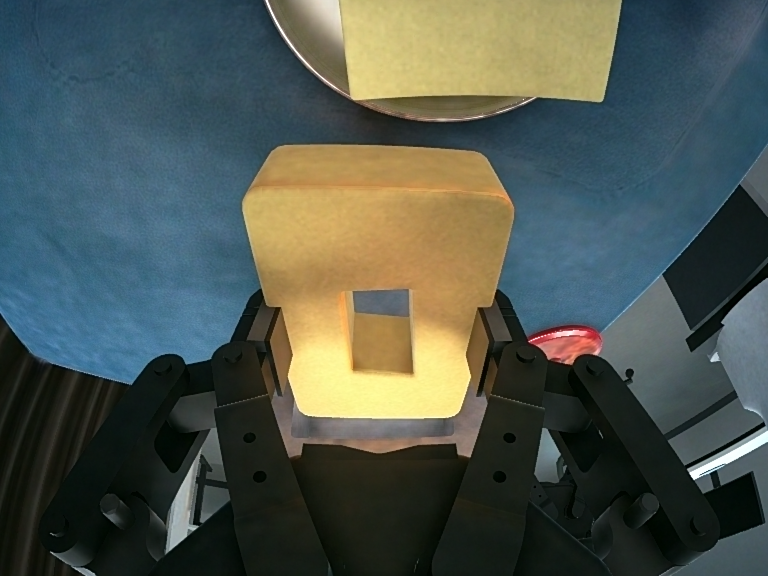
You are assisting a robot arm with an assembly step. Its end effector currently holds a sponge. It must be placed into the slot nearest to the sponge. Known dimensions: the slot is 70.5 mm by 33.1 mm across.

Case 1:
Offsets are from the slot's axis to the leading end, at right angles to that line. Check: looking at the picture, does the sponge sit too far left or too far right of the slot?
Too far right
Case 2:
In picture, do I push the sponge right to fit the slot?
No
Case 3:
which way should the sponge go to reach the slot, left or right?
left
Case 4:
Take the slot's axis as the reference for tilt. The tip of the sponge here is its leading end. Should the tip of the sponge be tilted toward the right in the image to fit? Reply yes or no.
yes
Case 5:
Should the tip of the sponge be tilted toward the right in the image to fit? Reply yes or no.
yes
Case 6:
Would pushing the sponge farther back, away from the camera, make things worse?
Yes
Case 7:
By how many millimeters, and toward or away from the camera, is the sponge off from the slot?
4 mm away from the camera.
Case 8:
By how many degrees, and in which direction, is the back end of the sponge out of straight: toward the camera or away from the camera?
7°, away from the camera
